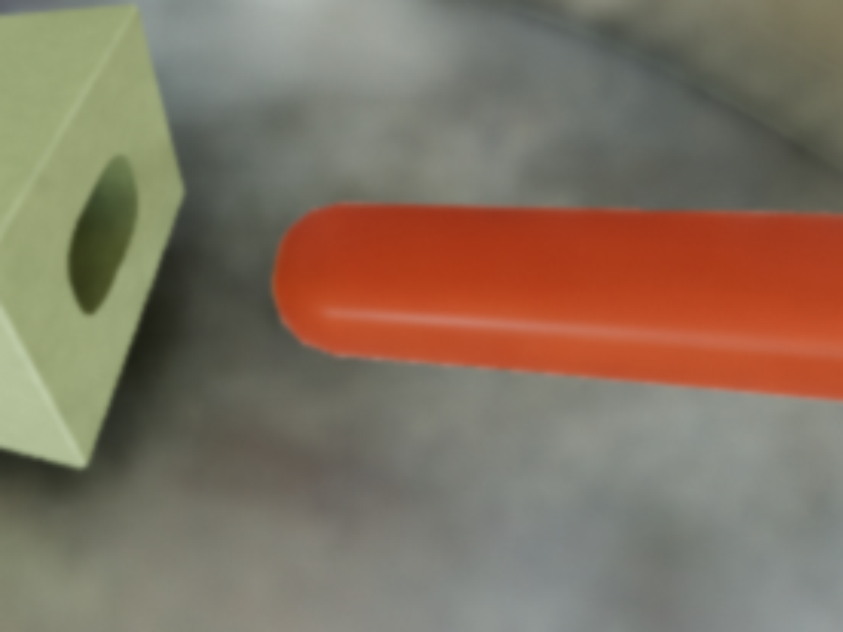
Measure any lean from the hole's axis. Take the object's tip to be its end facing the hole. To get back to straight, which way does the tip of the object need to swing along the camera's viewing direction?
Toward the camera

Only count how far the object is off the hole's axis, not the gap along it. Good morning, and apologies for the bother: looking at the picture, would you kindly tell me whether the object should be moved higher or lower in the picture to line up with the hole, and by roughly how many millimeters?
Higher, by 2.8 mm

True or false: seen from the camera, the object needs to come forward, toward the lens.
False

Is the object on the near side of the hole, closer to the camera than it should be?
Yes

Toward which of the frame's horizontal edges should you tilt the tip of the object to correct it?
Toward the top edge
